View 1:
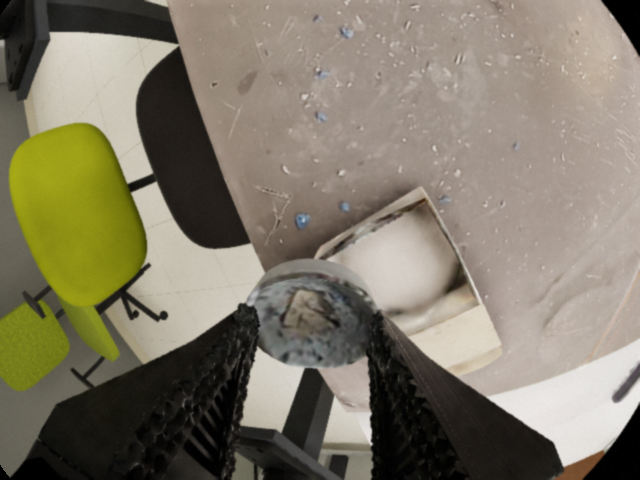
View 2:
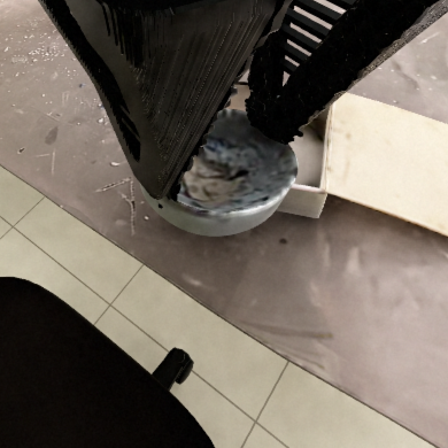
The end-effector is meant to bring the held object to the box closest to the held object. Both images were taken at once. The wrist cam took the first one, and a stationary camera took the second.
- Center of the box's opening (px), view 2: x=260, y=126
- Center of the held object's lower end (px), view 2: x=210, y=181
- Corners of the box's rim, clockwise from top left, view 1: x=311, y=267, x=426, y=201, x=480, y=305, x=378, y=348
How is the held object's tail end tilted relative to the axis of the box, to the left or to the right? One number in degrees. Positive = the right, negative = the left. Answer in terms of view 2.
8
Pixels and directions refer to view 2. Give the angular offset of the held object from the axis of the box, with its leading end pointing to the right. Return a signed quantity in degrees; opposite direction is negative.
-8
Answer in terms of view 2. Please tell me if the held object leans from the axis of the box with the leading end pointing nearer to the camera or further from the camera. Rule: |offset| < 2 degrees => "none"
Nearer
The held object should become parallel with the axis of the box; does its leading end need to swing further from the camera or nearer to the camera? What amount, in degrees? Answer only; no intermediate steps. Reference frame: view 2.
Further, 7 degrees
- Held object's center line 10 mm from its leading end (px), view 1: x=311, y=325
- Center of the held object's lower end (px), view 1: x=312, y=308
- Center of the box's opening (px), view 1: x=400, y=288
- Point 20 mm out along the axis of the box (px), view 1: x=401, y=324
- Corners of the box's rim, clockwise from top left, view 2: x=211, y=80, x=335, y=91, x=325, y=189, x=180, y=165
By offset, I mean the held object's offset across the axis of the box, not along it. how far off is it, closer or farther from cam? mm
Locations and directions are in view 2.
closer, 31 mm
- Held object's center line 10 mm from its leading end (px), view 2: x=213, y=161
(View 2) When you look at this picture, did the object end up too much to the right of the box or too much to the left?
left
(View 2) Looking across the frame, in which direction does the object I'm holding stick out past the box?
To the left.
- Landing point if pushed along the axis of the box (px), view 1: x=315, y=300
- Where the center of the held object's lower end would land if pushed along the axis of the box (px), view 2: x=210, y=189
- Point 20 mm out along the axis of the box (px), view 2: x=263, y=87
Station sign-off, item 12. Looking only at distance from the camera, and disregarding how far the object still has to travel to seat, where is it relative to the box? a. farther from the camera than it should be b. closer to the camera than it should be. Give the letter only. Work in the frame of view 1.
a
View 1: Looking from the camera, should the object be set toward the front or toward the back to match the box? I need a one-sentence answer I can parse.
It should be set toward the front.
